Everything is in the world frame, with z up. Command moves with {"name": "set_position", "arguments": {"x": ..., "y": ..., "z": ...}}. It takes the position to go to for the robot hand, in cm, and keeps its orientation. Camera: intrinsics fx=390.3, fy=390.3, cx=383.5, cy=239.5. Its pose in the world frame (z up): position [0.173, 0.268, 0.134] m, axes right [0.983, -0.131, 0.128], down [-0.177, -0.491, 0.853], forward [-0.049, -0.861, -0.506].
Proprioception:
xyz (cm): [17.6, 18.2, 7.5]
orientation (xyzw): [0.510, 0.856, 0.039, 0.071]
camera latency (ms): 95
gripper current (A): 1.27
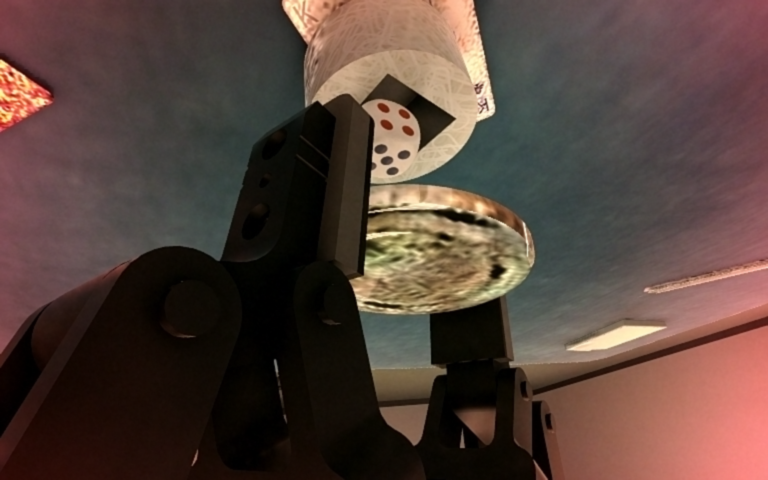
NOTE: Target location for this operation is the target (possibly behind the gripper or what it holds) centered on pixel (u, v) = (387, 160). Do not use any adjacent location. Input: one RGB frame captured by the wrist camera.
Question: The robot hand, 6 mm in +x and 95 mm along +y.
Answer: {"name": "set_position", "arguments": {"x": 18.2, "y": 27.7, "z": 7.5}}
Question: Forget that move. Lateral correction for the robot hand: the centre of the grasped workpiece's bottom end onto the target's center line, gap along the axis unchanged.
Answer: {"name": "set_position", "arguments": {"x": 17.6, "y": 17.8, "z": 7.5}}
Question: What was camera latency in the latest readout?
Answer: 95 ms
